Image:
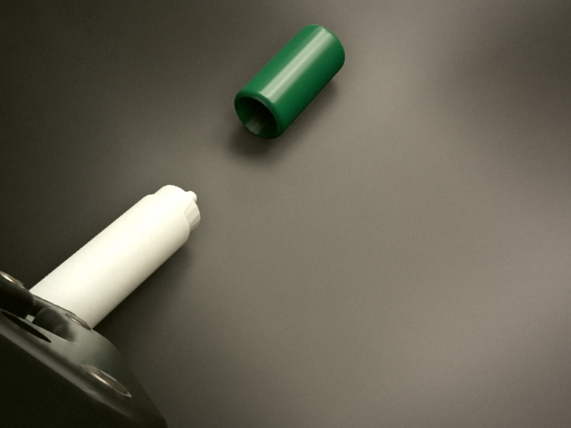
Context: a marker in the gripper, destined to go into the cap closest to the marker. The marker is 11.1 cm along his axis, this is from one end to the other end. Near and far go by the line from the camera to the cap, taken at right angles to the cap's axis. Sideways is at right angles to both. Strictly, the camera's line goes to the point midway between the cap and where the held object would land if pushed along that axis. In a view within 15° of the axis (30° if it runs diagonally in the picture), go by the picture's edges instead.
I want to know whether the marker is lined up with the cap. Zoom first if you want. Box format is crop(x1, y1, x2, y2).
crop(50, 80, 380, 410)
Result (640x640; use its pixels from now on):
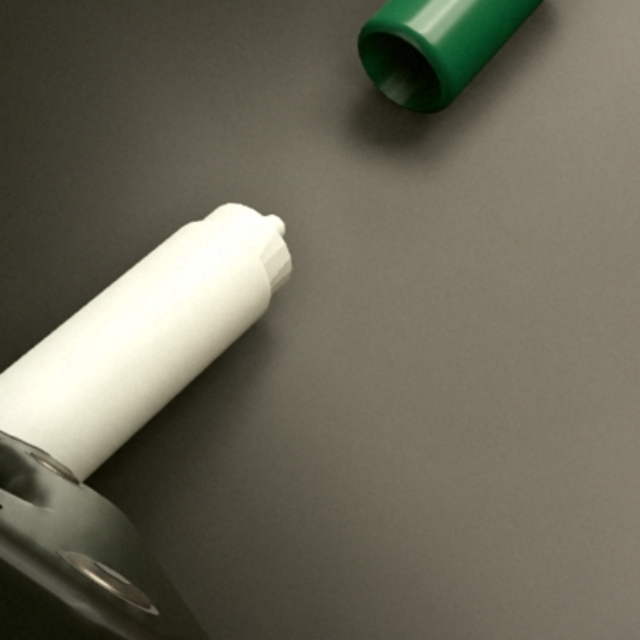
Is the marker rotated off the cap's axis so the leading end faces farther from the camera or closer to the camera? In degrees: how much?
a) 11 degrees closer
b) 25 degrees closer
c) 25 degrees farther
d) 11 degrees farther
d
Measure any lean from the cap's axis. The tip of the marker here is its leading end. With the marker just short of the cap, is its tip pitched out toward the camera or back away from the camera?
Back away from the camera
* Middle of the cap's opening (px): (400, 71)
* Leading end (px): (279, 222)
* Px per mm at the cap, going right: 6.2
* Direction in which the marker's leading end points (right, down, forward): [0.53, -0.54, 0.65]
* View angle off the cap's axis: 56 degrees
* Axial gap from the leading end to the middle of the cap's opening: 35 mm
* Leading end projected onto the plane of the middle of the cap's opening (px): (413, 78)
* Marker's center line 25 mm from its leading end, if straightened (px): (170, 338)
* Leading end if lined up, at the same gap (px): (266, 214)
